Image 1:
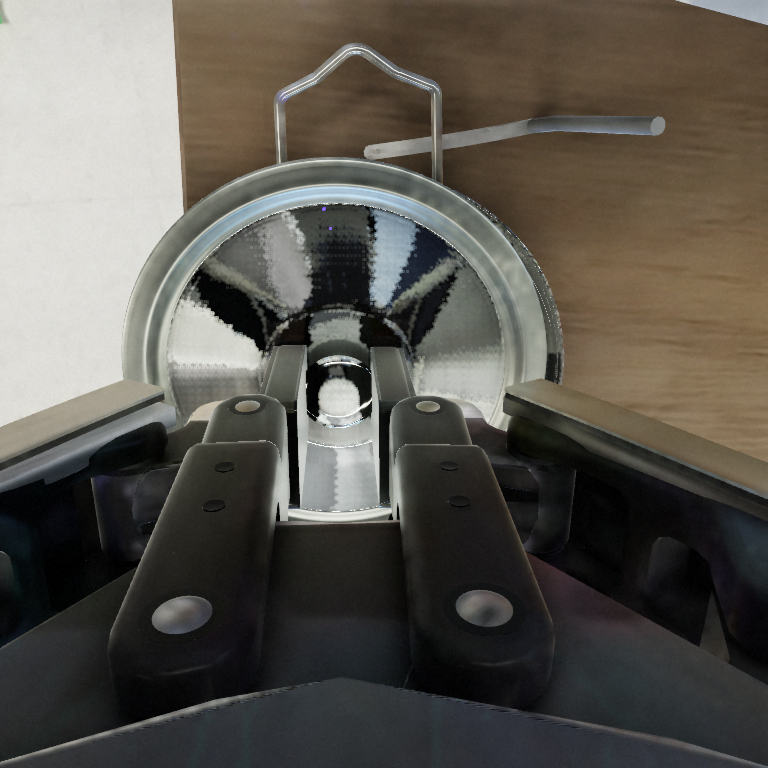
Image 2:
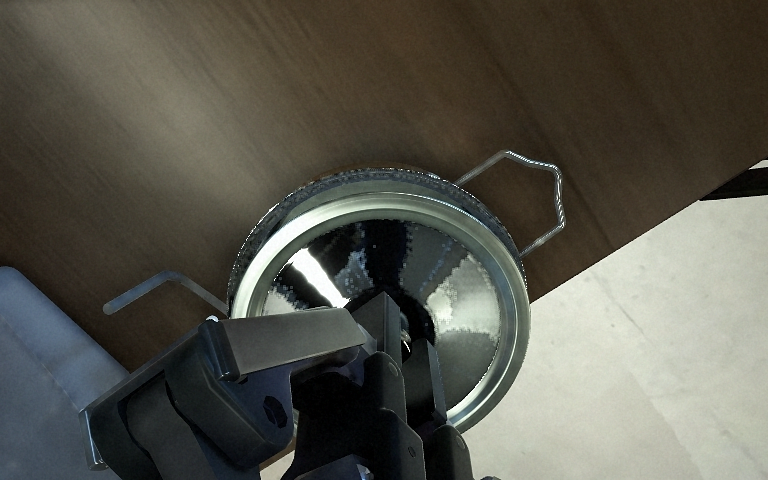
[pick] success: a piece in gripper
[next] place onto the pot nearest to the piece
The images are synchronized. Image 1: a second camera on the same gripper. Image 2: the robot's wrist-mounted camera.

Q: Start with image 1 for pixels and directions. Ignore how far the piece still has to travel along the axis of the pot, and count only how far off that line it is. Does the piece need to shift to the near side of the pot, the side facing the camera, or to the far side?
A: far
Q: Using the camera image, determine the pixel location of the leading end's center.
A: (338, 372)
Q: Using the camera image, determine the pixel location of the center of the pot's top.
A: (361, 383)
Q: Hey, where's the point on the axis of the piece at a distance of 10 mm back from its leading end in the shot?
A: (338, 391)
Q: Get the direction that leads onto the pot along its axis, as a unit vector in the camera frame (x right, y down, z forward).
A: [-0.06, -0.41, 0.91]
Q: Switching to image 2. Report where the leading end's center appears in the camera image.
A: (382, 331)
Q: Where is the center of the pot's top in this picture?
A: (379, 313)
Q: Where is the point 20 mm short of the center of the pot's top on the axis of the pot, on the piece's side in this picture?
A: (382, 345)
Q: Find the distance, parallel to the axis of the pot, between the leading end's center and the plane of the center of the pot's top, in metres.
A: 0.0008 m
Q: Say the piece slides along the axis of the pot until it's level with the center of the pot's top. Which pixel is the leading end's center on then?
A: (381, 330)
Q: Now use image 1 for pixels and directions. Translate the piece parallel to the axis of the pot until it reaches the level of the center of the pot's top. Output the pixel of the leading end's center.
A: (338, 371)
